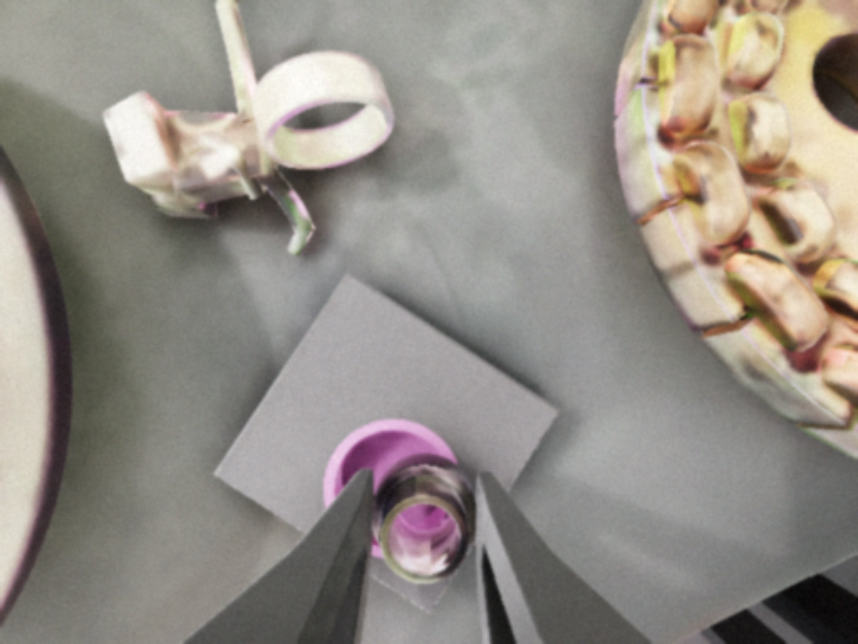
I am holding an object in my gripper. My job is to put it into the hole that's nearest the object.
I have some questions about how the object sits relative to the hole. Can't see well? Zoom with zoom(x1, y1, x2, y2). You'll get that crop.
zoom(260, 340, 550, 630)
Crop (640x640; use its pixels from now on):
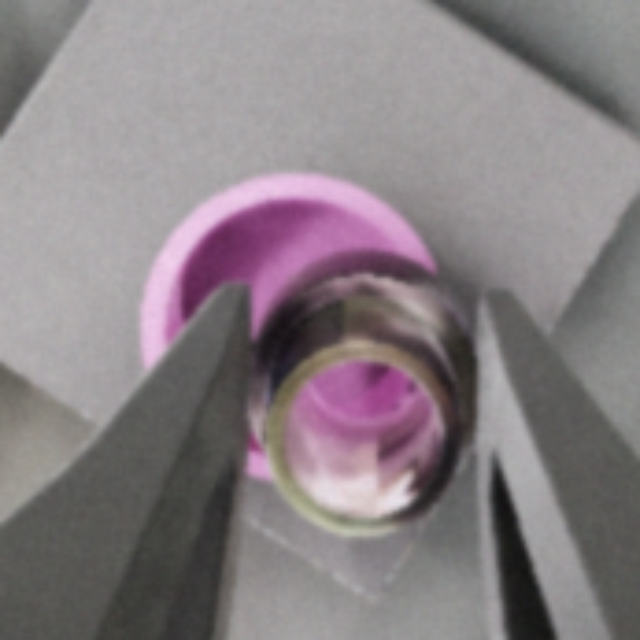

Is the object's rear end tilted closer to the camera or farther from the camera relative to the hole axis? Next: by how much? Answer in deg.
1° farther

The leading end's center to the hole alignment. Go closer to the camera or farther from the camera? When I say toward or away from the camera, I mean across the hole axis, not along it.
closer
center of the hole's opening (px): (294, 327)
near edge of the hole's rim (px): (300, 197)
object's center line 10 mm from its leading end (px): (363, 396)
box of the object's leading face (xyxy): [254, 247, 473, 465]
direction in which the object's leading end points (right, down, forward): [0.00, -0.01, 1.00]
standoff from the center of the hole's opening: 3.8 mm
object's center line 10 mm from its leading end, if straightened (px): (366, 394)
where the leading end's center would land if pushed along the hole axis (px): (363, 344)
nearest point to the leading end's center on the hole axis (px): (292, 339)
